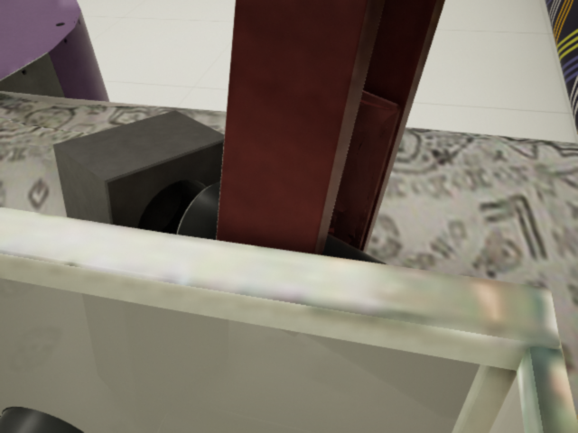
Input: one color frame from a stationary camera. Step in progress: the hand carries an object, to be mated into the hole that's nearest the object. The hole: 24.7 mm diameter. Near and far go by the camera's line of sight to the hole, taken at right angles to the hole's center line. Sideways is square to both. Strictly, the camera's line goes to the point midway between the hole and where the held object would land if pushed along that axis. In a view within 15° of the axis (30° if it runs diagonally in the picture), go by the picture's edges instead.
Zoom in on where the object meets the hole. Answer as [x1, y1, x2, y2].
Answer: [70, 110, 280, 320]
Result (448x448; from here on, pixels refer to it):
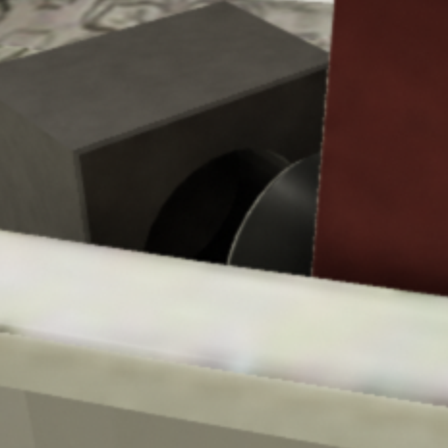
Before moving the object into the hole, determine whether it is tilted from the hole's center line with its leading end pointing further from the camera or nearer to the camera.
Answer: Nearer
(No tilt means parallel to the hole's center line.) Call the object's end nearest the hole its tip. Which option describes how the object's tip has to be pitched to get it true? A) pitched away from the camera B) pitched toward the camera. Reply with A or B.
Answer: A
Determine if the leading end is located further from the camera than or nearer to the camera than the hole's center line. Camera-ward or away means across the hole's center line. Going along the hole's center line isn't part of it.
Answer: Nearer
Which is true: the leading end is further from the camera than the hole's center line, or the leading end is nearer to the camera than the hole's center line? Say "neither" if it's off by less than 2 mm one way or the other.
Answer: Nearer
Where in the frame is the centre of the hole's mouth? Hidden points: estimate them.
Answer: (229, 240)
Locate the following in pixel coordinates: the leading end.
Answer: (281, 234)
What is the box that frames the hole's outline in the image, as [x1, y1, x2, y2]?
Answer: [141, 148, 306, 329]
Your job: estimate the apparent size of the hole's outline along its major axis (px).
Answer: 201 px
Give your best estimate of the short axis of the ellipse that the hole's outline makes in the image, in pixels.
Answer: 138 px
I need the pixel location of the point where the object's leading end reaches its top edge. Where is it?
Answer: (332, 151)
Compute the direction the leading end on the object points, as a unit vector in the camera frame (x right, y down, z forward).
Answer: [-0.84, -0.44, 0.31]
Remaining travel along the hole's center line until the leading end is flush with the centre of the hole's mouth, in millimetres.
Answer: 9.4 mm
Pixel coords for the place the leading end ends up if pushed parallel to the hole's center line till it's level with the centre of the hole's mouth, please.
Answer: (232, 202)
